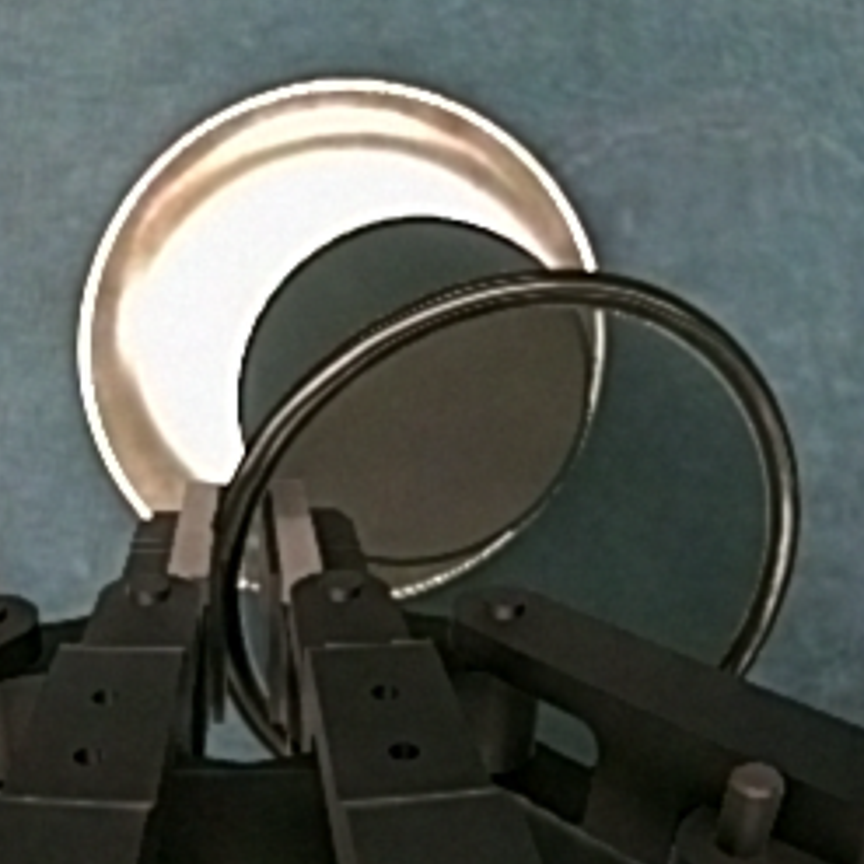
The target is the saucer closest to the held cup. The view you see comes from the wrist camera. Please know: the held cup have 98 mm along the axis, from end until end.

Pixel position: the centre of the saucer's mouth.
[334, 331]
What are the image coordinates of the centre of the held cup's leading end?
[416, 394]
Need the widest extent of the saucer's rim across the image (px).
510 px
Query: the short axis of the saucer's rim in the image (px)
496 px
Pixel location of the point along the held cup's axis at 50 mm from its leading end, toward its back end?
[465, 473]
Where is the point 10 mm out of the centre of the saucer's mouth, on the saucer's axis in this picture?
[327, 324]
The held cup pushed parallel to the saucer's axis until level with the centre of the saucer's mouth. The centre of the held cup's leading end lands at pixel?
[422, 403]
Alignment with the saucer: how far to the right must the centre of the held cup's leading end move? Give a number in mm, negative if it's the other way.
-22.4
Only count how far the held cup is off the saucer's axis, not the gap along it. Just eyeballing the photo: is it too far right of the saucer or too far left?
It's too far right.
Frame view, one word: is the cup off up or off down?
down
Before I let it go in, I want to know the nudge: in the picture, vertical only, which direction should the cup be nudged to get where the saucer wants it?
Up
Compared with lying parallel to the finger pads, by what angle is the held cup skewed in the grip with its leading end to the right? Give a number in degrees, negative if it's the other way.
-1
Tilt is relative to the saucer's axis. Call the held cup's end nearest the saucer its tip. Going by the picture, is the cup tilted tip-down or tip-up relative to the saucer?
tip-up
